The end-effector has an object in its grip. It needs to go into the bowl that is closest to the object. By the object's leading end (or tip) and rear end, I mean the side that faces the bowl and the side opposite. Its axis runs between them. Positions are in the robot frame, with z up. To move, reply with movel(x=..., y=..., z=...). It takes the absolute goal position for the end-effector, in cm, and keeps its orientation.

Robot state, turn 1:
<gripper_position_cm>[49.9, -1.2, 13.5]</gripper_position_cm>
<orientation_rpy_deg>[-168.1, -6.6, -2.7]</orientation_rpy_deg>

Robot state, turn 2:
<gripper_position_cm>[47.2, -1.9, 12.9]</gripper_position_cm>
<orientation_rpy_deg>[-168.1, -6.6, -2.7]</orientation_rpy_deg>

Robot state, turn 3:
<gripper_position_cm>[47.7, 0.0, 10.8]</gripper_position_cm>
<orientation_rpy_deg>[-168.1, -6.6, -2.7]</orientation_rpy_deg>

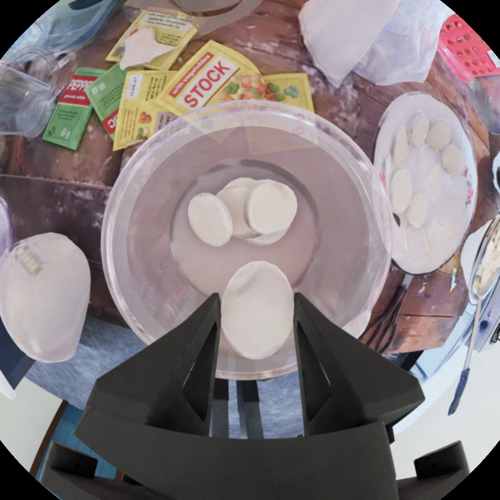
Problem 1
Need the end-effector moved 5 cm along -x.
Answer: movel(x=42.7, y=0.0, z=10.8)
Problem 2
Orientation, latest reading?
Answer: [-168.1, -6.6, -2.7]
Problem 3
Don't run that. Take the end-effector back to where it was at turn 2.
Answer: movel(x=47.2, y=-1.9, z=12.9)
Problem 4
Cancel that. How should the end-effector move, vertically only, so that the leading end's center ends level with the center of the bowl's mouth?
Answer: movel(x=47.7, y=0.0, z=10.2)
